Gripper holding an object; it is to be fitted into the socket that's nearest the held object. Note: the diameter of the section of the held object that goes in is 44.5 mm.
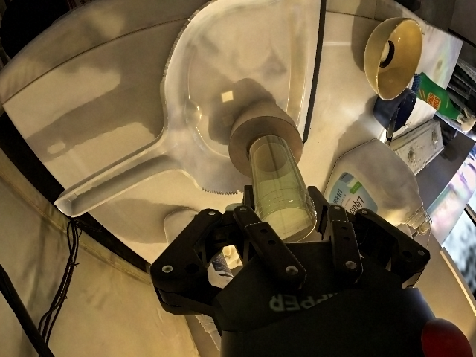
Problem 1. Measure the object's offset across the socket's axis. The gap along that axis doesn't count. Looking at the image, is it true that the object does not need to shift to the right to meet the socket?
Yes

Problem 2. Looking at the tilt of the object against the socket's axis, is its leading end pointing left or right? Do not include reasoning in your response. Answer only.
left

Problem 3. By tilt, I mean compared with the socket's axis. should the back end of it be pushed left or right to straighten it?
left

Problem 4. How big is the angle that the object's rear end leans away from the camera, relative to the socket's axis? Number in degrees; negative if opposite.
-1

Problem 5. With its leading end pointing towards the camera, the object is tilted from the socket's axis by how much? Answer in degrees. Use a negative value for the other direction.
-1

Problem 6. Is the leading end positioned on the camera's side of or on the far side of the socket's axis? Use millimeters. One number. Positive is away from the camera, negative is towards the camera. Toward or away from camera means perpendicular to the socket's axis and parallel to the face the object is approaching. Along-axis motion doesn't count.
-2.4

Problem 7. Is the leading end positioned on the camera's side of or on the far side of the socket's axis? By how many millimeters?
2.4 mm to the camera's side

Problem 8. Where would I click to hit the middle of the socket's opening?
(266, 151)

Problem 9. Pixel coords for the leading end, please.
(269, 153)

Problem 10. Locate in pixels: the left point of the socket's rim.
(245, 153)

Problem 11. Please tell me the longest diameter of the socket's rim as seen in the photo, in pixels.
41

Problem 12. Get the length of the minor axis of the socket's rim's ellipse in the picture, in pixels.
35

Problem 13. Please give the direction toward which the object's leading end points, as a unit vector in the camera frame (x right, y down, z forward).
[0.00, -0.59, 0.81]

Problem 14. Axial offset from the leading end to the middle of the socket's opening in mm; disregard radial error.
9.4 mm

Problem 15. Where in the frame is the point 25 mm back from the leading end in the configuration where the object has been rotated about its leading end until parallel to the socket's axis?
(271, 167)

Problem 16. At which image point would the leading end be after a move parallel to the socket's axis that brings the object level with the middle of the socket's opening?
(269, 149)
